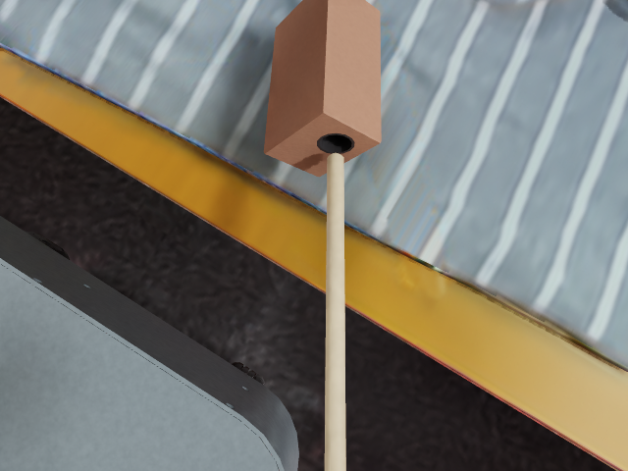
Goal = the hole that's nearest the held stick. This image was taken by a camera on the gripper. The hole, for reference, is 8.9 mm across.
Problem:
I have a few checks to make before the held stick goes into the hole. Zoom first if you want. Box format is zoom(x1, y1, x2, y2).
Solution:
zoom(270, 110, 410, 250)
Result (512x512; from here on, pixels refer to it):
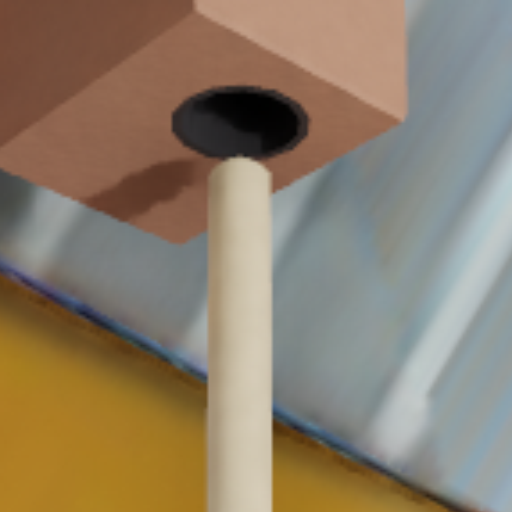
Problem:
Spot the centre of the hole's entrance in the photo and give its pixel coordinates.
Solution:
(240, 124)
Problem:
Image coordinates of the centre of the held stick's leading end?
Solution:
(239, 165)
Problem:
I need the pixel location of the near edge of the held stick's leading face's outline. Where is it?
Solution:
(240, 149)
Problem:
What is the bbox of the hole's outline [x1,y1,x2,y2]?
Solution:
[181, 91, 299, 156]
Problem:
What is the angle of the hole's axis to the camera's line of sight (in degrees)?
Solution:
57°
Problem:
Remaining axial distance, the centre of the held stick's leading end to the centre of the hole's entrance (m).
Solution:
0.003 m
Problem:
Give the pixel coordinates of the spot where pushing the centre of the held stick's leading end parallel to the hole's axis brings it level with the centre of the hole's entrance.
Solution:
(240, 136)
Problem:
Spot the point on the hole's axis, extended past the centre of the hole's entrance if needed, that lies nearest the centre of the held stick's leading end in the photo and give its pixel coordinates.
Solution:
(239, 154)
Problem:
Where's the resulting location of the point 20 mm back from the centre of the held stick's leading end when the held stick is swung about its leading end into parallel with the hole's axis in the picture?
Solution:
(231, 411)
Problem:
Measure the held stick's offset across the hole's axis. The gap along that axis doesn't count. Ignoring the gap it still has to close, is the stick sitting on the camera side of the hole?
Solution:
No
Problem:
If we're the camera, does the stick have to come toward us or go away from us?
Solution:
toward us
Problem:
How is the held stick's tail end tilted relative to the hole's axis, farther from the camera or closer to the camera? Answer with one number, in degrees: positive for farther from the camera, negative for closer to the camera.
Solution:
-1
